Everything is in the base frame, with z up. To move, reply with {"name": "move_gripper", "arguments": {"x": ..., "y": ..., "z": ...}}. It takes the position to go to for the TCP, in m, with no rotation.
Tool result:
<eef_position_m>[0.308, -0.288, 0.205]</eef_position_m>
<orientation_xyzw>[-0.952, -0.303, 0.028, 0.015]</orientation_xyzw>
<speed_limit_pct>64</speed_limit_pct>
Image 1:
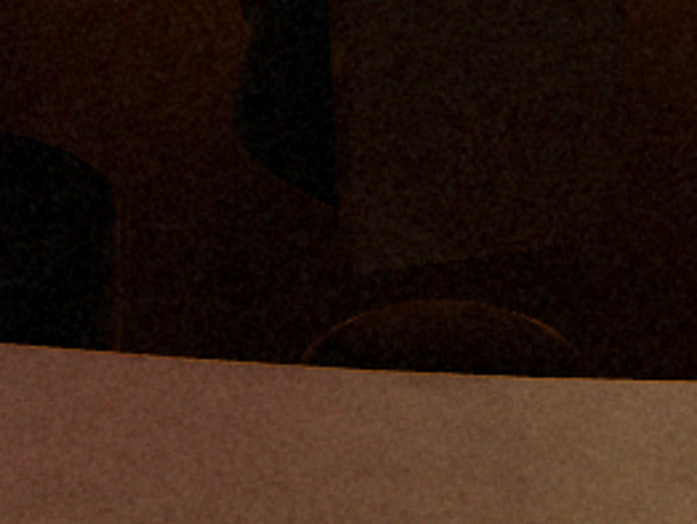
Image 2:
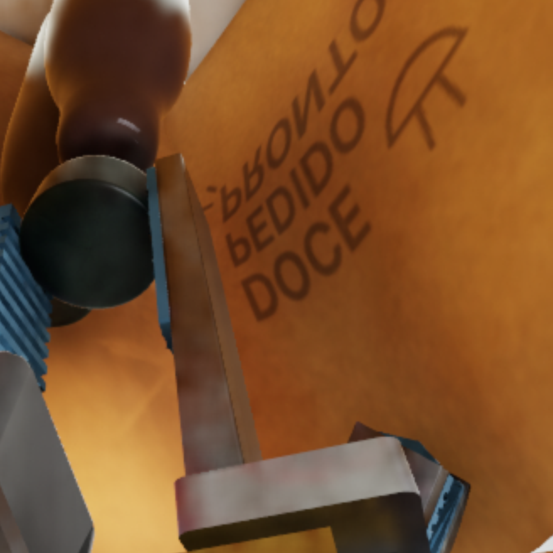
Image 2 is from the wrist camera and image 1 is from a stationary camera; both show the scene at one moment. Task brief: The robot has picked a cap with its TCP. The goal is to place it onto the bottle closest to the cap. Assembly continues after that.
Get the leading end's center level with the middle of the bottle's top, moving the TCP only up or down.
{"name": "move_gripper", "arguments": {"x": 0.308, "y": -0.288, "z": 0.187}}
